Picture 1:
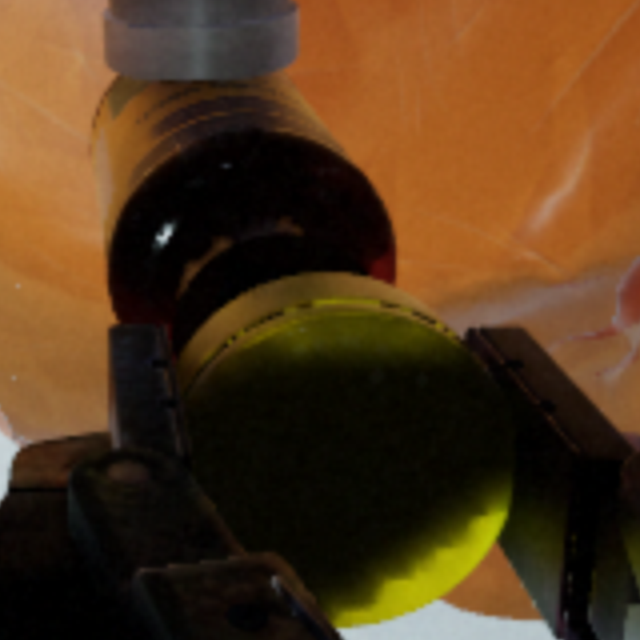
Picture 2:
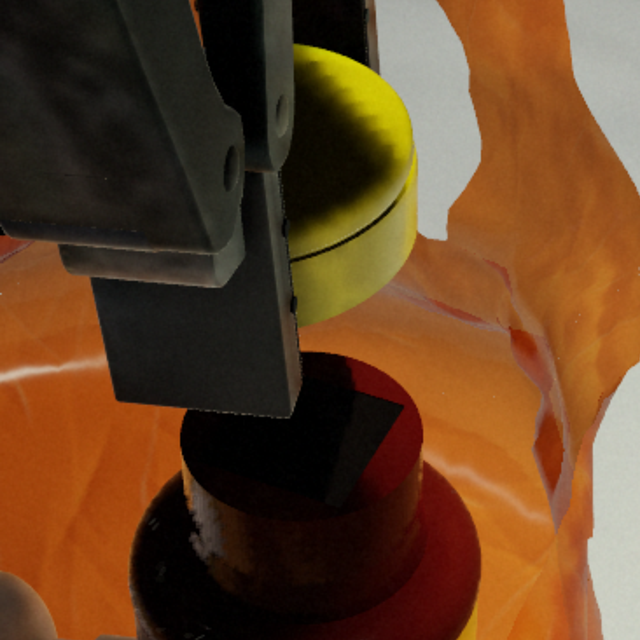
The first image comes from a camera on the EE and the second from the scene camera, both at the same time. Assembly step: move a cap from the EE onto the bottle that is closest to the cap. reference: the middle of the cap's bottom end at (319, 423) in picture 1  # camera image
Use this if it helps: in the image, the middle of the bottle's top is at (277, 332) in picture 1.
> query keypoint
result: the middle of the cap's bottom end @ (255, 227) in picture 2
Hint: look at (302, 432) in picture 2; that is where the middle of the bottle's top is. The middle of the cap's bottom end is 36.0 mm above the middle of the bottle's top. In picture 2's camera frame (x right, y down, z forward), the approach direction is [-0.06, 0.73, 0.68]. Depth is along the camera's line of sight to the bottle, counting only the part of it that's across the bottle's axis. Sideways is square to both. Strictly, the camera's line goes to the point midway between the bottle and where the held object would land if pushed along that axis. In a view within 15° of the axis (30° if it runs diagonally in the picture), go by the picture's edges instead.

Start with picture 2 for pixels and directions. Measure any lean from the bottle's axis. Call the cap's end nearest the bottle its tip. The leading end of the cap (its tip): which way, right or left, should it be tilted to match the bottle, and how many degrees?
Left, 4°
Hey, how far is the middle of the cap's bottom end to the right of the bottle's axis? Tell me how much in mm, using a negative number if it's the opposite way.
-5
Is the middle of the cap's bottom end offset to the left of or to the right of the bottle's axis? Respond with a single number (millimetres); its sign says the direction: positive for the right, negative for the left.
-5
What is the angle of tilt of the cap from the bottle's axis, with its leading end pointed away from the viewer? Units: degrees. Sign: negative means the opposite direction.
-1
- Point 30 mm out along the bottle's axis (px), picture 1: (317, 431)
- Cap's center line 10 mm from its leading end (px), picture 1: (337, 460)
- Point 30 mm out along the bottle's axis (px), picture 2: (296, 263)
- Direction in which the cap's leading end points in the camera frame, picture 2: [0.01, 0.74, 0.68]
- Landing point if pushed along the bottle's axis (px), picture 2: (266, 434)
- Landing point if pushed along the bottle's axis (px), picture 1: (271, 304)
